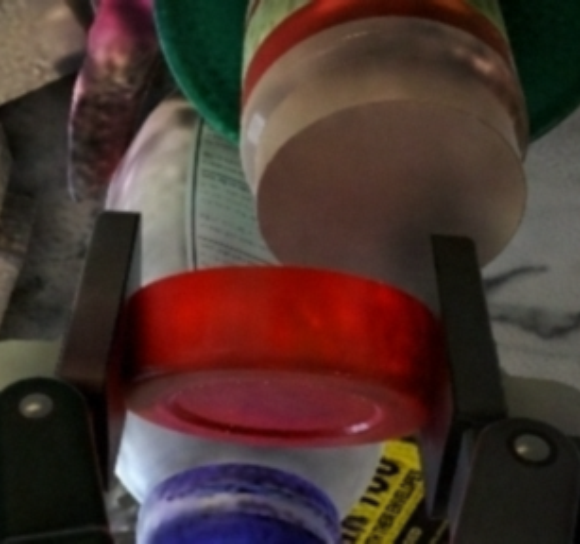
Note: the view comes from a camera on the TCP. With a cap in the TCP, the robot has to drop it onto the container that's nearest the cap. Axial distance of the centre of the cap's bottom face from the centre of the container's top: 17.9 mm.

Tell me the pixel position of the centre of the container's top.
[388, 208]
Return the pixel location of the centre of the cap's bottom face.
[278, 321]
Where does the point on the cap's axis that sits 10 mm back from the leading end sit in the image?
[274, 389]
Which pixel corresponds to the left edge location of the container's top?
[253, 215]
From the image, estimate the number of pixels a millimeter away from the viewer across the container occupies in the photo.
5.1
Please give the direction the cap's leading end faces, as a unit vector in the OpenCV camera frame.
[0.08, -0.93, 0.36]
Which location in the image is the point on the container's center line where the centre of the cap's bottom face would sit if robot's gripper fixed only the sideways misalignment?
[396, 295]
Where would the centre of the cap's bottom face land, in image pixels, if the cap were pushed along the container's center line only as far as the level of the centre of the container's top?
[278, 236]
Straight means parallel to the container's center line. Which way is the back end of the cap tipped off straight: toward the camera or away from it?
The back end is tipped away from the camera.
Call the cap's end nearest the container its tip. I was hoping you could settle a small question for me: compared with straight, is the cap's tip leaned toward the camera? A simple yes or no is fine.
Yes
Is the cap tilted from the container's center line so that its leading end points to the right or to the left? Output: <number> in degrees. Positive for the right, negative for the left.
+4
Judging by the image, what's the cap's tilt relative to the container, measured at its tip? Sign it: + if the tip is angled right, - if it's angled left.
4°
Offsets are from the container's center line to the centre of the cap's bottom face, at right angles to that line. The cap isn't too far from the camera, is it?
Yes, it is.
